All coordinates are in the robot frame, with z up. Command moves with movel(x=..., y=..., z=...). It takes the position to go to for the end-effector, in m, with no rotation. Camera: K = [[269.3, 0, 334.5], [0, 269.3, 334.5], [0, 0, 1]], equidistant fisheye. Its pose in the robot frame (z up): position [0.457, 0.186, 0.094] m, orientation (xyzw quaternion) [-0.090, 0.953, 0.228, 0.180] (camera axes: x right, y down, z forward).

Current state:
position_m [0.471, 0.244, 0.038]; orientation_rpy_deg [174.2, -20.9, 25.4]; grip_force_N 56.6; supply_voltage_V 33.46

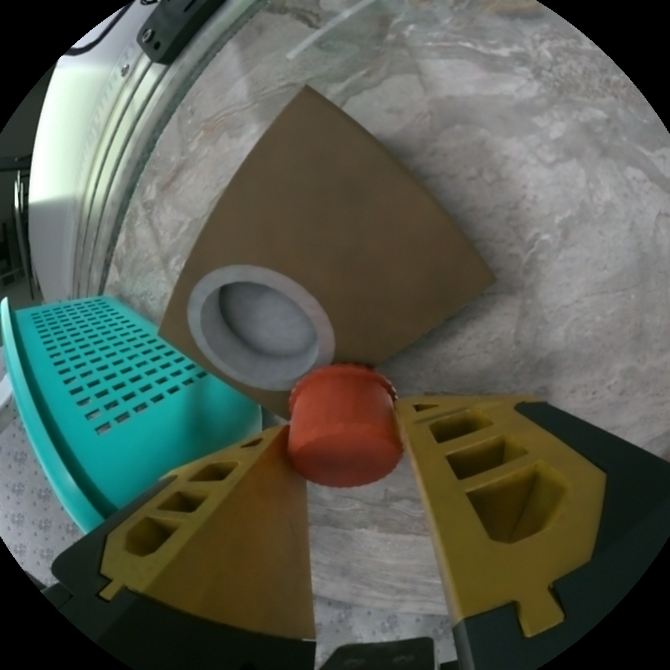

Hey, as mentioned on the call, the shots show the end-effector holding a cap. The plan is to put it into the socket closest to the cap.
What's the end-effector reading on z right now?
0.038

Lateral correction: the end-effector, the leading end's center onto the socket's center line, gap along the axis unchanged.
movel(x=0.495, y=0.225, z=0.049)

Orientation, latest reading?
[174.2, -20.9, 25.4]
